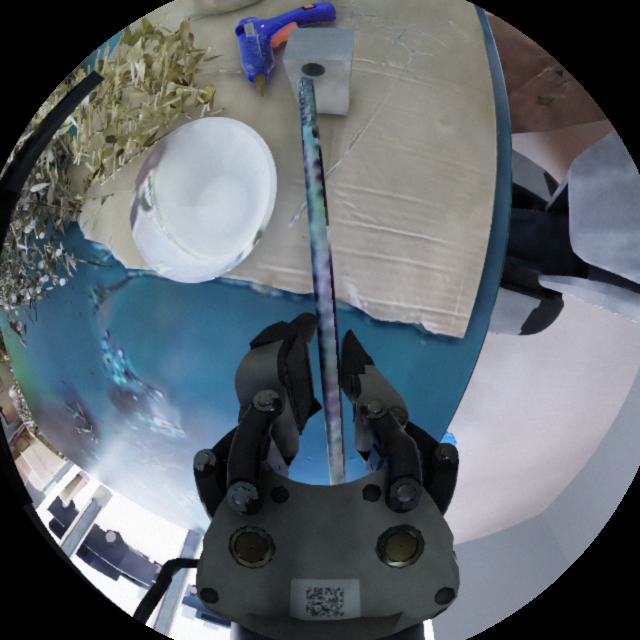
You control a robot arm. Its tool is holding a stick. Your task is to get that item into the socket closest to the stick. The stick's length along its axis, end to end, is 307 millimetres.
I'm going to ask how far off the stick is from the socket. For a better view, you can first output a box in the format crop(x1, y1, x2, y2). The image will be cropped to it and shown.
crop(270, 40, 370, 140)
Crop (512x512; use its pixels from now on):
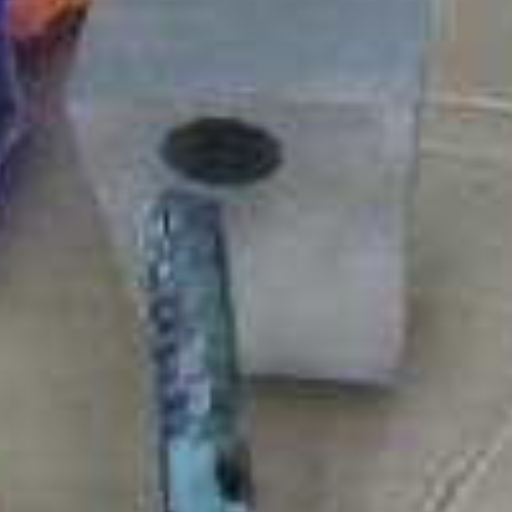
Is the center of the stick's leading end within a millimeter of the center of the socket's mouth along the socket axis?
No
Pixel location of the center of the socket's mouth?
[222, 153]
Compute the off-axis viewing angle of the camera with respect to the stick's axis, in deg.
44°
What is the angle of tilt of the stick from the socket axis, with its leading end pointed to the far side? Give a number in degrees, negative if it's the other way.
9
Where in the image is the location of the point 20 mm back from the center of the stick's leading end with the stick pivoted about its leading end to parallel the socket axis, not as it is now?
[160, 333]
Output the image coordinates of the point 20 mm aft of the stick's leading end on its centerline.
[191, 320]
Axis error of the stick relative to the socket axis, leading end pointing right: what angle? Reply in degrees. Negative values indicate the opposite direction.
-10
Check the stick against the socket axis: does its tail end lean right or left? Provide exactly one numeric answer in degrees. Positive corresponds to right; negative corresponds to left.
10
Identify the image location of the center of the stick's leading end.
[181, 215]
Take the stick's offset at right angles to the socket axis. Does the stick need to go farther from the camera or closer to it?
Closer to the camera, by 3 mm.
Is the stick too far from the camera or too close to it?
Too far from the camera, by 3 mm.
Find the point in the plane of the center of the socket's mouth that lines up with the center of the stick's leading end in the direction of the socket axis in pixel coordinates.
[190, 164]
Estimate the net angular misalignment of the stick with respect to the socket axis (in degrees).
13°
